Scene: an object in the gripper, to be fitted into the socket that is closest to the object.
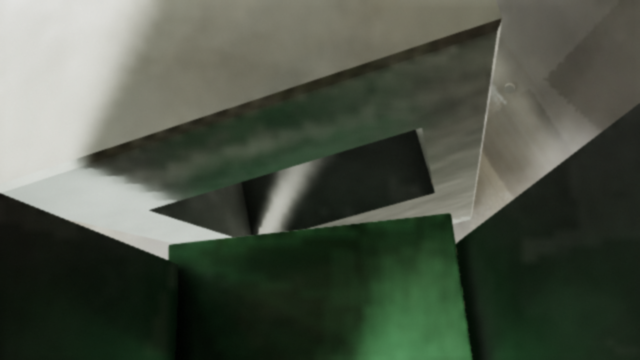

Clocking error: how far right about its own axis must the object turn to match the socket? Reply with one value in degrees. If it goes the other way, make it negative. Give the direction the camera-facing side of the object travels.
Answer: -4

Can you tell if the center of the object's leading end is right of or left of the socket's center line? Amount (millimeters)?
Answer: 0 mm

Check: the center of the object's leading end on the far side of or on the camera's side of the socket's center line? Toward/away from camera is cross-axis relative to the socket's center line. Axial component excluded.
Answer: far side

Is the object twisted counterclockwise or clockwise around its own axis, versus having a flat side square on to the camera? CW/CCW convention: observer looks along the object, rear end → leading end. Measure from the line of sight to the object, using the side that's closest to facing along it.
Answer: counterclockwise

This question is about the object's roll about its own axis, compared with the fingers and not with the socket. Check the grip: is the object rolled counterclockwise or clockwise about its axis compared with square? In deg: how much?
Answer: counterclockwise, 8°

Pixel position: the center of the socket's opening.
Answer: (316, 200)

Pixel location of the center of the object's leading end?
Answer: (328, 249)

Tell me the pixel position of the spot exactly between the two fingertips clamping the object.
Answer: (317, 296)

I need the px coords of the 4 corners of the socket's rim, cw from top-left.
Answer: (148, 210), (421, 127), (434, 193), (253, 243)

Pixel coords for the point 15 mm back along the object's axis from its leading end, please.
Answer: (336, 346)

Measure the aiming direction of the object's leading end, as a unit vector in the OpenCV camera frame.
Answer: [-0.08, -0.96, 0.28]

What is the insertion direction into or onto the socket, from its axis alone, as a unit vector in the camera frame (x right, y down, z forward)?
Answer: [-0.22, -0.93, 0.28]

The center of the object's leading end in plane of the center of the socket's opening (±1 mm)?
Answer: no

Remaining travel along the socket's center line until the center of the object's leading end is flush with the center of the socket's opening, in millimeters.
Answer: 8 mm

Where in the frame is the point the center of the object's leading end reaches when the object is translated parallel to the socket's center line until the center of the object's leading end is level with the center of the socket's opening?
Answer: (317, 202)

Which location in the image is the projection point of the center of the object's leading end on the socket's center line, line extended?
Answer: (327, 248)

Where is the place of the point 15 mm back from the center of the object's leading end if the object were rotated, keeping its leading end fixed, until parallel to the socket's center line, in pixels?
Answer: (350, 344)
